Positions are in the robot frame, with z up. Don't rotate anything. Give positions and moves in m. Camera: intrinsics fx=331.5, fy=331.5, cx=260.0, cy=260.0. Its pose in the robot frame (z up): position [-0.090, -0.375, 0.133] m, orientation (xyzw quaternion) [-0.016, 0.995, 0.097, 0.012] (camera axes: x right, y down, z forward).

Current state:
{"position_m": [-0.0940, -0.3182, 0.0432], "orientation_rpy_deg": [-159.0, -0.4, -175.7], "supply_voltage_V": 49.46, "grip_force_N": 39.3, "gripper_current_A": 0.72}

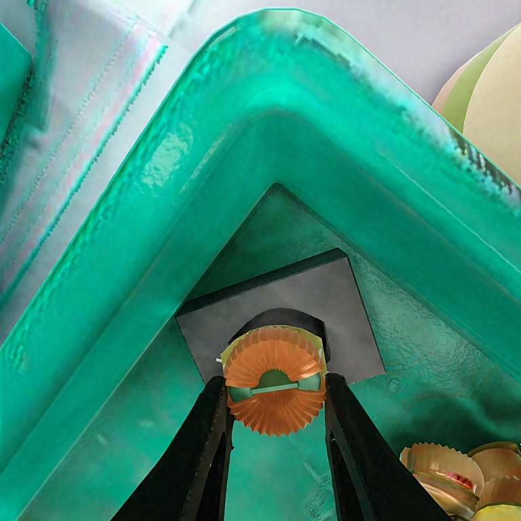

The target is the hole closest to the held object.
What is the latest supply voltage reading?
49.46 V

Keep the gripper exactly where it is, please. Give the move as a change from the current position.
[0.0000, 0.0000, 0.0000]

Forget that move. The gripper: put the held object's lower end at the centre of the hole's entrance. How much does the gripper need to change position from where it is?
[-0.0031, -0.0004, -0.0132]
